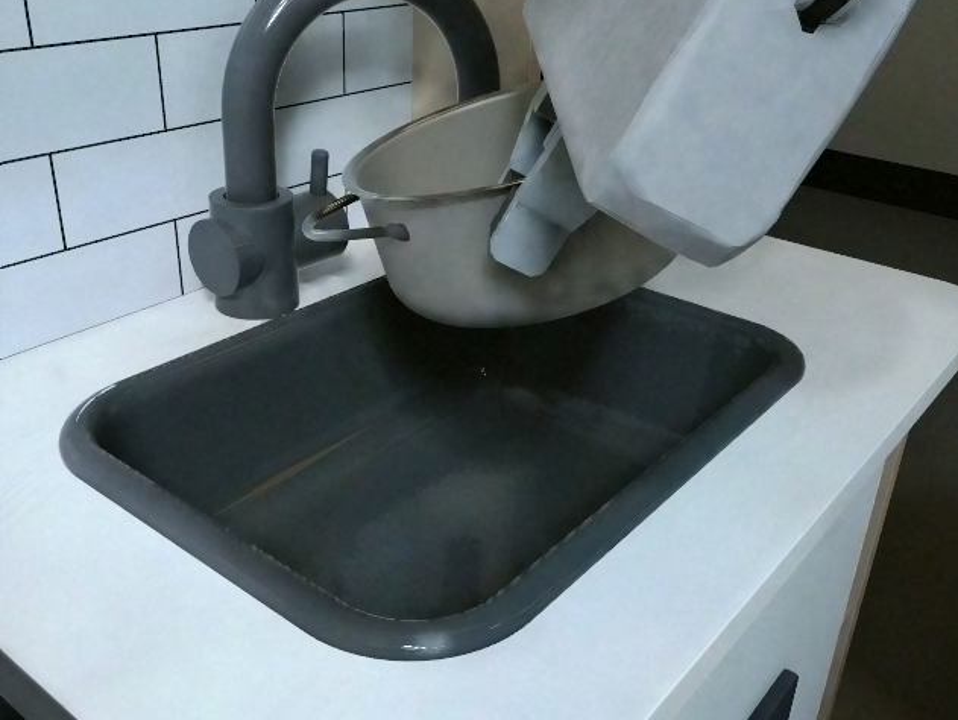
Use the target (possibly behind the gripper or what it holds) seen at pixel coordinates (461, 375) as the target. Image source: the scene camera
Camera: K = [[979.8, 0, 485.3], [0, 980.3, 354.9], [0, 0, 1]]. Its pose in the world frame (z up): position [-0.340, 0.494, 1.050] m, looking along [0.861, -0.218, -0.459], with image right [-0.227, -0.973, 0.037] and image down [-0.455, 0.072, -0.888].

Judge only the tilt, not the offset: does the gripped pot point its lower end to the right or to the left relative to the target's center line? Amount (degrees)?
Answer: 17 degrees right
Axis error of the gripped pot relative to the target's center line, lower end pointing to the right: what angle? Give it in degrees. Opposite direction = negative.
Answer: 17
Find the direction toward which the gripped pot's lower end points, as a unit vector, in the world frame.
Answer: [-0.06, -0.28, -0.96]
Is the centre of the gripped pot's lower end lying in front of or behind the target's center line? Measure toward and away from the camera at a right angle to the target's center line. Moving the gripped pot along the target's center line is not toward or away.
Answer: Behind
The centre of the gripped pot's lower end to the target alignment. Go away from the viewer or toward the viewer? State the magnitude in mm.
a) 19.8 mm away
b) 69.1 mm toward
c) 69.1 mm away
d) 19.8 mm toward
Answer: d
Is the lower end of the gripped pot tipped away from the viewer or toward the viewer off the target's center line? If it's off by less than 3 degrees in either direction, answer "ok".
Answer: ok
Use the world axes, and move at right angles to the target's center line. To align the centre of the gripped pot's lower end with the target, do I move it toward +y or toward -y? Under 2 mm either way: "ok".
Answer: +y
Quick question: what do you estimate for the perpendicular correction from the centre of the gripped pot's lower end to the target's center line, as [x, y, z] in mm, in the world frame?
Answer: [-11.5, 33.1, 0.0]
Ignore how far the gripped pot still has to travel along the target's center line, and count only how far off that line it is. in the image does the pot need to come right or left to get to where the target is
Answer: left
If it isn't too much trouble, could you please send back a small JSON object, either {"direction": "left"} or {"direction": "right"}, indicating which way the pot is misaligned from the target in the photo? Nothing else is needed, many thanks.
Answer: {"direction": "right"}
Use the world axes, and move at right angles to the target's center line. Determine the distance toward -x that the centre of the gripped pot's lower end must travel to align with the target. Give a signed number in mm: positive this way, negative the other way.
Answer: 11.5
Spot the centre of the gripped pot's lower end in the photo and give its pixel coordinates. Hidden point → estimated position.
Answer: (545, 266)
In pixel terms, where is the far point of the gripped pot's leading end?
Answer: (543, 220)
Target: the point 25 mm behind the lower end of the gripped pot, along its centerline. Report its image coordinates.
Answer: (530, 202)
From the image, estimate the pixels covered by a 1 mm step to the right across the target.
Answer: 2.7
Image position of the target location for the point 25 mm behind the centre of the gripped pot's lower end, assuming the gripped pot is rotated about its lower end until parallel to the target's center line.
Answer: (550, 200)
